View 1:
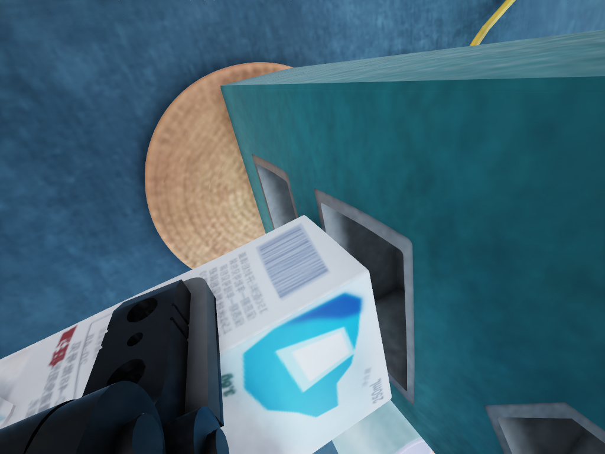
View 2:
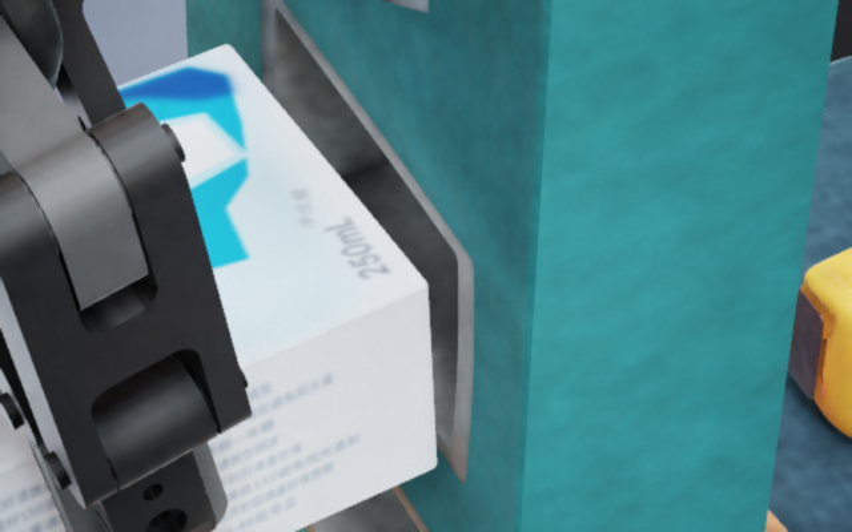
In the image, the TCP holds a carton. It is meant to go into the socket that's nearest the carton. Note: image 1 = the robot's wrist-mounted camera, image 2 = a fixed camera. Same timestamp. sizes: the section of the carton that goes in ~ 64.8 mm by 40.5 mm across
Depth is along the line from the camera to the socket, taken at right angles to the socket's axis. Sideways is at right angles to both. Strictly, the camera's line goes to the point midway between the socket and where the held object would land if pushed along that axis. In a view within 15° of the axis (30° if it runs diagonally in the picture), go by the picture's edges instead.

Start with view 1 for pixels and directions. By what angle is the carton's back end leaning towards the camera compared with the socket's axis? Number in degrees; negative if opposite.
-5

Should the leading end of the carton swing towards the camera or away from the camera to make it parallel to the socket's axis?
Away

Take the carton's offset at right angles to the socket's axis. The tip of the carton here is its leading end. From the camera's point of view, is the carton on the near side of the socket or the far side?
The far side.

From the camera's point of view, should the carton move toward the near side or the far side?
Toward the near side.

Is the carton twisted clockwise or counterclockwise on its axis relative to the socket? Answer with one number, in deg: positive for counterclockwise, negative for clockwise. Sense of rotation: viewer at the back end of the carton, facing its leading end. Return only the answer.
0
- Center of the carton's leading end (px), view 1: (349, 306)
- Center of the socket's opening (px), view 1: (363, 297)
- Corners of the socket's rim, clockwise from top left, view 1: (320, 200), (405, 250), (407, 394), (342, 322)
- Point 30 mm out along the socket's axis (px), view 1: (291, 340)
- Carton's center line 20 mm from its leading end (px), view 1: (301, 334)
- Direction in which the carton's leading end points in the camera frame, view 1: [0.88, -0.42, 0.24]
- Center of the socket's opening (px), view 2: (362, 224)
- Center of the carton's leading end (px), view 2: (333, 249)
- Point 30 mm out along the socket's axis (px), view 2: (182, 281)
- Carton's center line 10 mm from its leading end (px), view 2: (276, 273)
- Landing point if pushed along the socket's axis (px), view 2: (367, 238)
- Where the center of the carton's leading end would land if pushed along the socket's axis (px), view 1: (361, 298)
